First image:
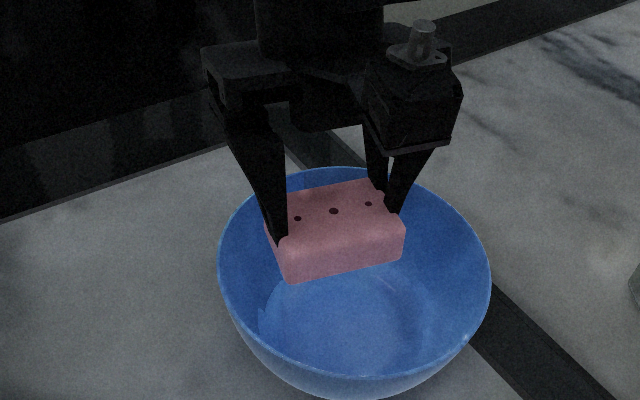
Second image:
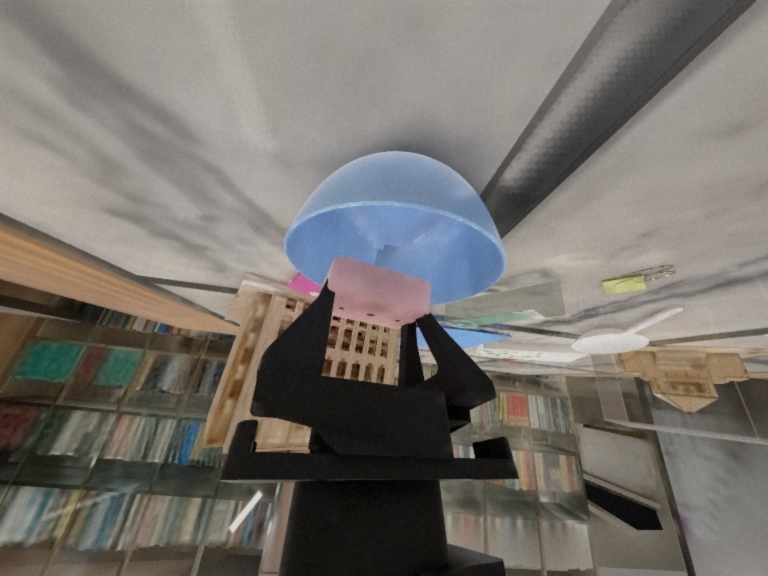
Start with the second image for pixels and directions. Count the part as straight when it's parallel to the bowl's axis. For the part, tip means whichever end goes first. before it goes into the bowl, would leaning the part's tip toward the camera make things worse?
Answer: no
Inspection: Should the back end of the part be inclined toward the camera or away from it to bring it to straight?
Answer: The back end should be inclined 4° away from the camera.
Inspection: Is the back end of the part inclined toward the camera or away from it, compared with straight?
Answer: The back end is inclined 4° toward the camera.
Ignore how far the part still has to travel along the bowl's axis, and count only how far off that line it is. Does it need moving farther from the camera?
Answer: Yes.
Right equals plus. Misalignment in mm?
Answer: -11.1 mm
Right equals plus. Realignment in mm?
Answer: 11.1 mm
